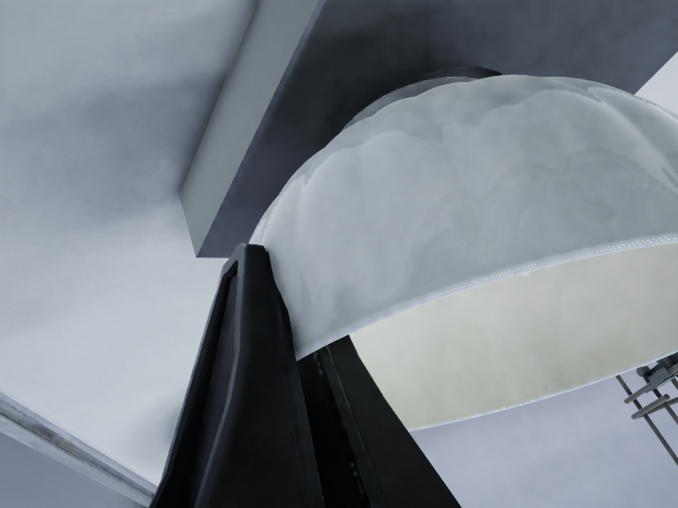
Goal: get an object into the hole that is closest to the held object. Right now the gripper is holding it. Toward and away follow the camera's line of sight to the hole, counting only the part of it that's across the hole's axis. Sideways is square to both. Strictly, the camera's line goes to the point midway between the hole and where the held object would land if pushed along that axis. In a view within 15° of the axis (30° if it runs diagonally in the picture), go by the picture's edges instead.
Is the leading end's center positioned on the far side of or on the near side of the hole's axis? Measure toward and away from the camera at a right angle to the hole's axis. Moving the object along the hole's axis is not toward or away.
near side
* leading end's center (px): x=421, y=150
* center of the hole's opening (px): x=420, y=164
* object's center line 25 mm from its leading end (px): x=446, y=223
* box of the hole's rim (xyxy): [315, 66, 522, 236]
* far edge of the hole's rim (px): x=450, y=210
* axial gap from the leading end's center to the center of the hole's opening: 0.008 m
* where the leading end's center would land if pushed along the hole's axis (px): x=410, y=133
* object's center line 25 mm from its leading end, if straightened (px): x=462, y=215
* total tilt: 10.4 degrees
